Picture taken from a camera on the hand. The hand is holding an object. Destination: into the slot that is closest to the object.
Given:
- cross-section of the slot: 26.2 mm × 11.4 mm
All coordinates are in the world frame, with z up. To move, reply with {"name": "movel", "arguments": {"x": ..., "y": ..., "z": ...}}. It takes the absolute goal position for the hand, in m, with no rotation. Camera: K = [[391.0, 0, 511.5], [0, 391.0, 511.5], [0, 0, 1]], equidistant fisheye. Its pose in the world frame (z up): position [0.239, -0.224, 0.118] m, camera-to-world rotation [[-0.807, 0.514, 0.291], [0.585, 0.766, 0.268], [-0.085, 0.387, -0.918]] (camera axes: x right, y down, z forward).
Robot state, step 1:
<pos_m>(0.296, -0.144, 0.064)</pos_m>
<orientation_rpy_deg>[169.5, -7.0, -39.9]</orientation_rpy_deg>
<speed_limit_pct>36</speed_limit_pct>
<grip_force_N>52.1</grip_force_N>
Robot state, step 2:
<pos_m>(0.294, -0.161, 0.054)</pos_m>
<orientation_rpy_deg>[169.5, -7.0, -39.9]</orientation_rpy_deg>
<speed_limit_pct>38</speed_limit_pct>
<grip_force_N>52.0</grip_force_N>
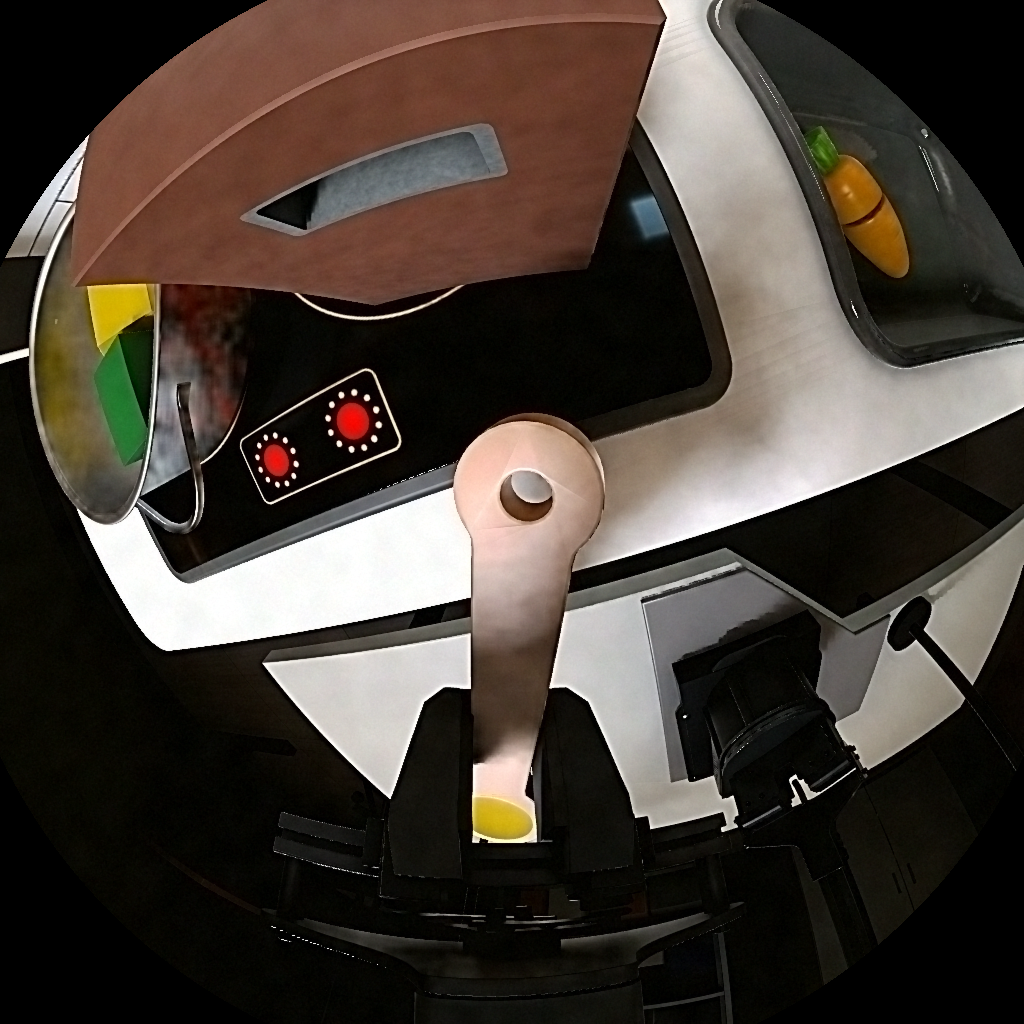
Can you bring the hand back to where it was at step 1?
{"name": "movel", "arguments": {"x": 0.296, "y": -0.144, "z": 0.064}}
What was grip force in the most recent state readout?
52.0 N
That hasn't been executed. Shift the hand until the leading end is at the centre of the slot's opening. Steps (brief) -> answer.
Now at (0.294, -0.161, 0.054)
Move by (-0.003, -0.036, 0.015)
x: 0.294 - 0.003 = 0.291
y: -0.161 - 0.036 = -0.197
z: 0.054 + 0.015 = 0.069
Answer: {"name": "movel", "arguments": {"x": 0.291, "y": -0.197, "z": 0.069}}
